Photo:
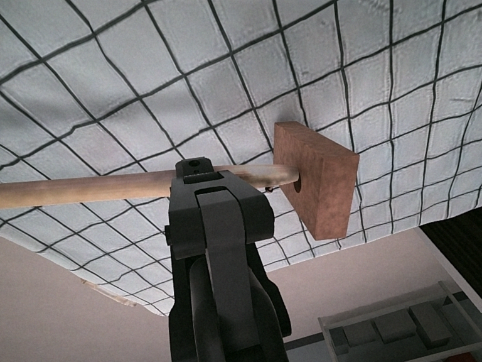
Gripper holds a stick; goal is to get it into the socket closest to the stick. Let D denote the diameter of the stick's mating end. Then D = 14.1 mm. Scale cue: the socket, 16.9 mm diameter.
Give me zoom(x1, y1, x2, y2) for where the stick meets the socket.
zoom(220, 120, 320, 220)
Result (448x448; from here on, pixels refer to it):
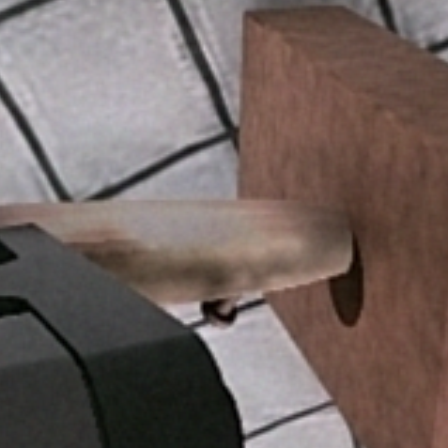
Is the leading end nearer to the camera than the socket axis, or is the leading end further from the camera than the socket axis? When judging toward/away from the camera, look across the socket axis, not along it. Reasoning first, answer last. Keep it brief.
Leading end at [341, 239], socket at [344, 274]
Gap along the axis ≈ 1.7 mm
Pushed straight in, it lands at [352, 238]
Its miss has a component of 10.5 px nearer to the camera
Scale that way ≈ 2.2 px/mm
Offset = 10.5 / 2.2 = 4.8 mm
=> nearer
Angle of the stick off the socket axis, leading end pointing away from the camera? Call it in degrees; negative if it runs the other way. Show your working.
If it were straight, the stick would be seen about 71° from end-on
It's seen about 71° from end-on
Its back end leans 71 - 71 = 0°
=> 0
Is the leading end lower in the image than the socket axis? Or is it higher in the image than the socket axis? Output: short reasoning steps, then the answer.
Leading end at [341, 239], socket at [344, 274]
Gap along the axis ≈ 1.7 mm
Pushed straight in, it lands at [352, 238]
Its miss has a component of 35.5 px toward the top of the picture
Scale that way ≈ 6.43 px/mm
Offset = 35.5 / 6.43 = 5.5 mm
=> higher
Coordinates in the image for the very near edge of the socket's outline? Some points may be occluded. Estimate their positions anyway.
[363, 274]
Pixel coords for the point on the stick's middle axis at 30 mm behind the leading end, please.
[148, 254]
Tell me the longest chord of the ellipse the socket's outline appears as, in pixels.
107 px
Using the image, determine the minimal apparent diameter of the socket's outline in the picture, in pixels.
36 px
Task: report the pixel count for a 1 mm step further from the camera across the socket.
2.1
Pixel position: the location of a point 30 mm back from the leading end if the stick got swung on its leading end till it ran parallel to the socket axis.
[148, 254]
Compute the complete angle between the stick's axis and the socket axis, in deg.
0°
